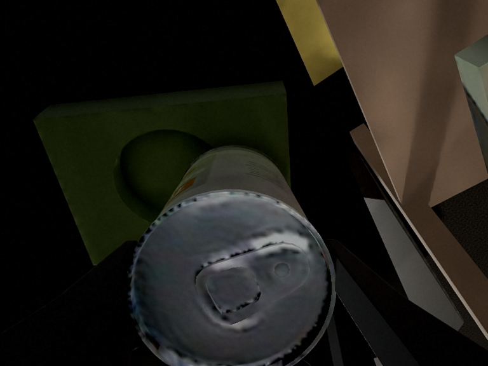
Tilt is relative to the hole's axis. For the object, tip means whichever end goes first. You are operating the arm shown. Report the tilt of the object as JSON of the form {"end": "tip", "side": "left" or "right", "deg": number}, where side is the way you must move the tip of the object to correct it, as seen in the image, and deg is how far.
{"end": "tip", "side": "left", "deg": 3}
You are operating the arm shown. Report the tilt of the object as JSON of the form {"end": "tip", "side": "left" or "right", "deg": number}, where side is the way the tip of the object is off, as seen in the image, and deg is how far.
{"end": "tip", "side": "right", "deg": 3}
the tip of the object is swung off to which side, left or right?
right
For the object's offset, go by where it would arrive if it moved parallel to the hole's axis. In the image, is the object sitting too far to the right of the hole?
Yes
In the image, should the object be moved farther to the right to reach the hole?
No
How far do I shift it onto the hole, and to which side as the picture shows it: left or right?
30.8 mm to the left
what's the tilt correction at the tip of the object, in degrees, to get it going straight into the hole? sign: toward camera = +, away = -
+18°
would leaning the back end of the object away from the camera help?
yes
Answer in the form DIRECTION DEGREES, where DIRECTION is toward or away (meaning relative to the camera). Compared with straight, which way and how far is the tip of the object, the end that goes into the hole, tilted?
away 18
